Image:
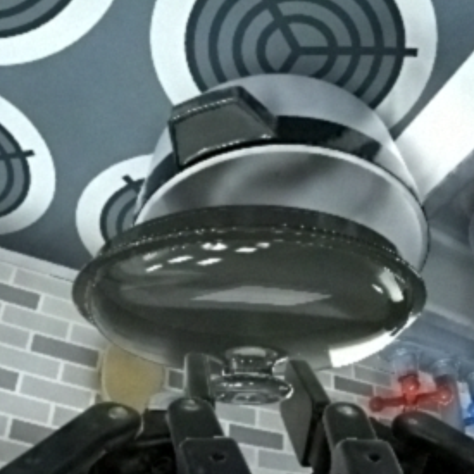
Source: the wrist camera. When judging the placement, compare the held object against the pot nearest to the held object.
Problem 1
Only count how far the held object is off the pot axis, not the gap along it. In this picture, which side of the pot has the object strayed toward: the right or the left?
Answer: It has strayed toward the left.

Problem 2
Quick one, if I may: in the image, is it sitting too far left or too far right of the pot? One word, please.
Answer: left

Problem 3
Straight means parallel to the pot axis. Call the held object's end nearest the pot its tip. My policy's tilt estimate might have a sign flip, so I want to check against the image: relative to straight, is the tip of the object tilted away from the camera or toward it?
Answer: The tip is tilted toward the camera.

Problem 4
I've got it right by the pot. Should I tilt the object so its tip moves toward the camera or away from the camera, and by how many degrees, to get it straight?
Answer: Tip away from the camera, 12°

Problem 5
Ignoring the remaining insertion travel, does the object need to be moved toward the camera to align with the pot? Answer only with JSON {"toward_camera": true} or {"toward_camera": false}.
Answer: {"toward_camera": false}

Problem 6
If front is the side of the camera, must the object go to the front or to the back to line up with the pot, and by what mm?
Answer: To the back, 17 mm.
